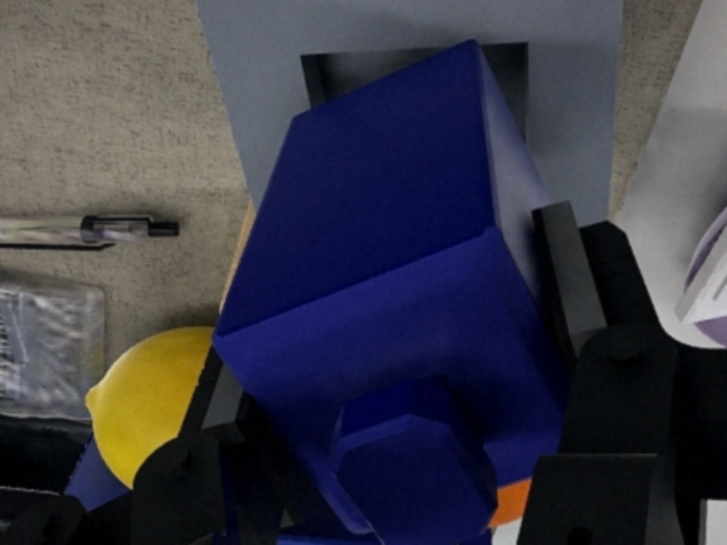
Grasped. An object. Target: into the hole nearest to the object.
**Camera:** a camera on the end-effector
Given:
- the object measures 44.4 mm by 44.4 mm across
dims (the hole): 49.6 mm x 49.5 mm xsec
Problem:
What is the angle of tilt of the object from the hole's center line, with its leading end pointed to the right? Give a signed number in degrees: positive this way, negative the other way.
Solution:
0
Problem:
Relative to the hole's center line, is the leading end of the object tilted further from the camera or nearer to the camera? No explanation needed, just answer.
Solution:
Further
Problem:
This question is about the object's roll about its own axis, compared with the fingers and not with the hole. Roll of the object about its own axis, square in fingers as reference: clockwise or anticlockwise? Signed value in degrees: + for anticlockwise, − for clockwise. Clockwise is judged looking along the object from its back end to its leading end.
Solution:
7
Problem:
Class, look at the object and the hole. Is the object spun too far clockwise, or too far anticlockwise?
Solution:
anticlockwise
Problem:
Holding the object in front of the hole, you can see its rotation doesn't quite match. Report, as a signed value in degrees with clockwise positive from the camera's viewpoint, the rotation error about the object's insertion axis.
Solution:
-21 degrees
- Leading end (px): (424, 161)
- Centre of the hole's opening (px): (423, 139)
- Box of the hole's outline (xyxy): [298, 40, 530, 223]
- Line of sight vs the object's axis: 27°
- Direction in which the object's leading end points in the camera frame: [0.00, -0.47, 0.88]
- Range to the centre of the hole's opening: 20.1 cm
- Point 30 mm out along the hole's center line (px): (418, 227)
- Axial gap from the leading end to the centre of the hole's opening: 8 mm
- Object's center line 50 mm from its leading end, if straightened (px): (415, 332)
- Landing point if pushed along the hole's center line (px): (425, 139)
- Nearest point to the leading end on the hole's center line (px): (421, 161)
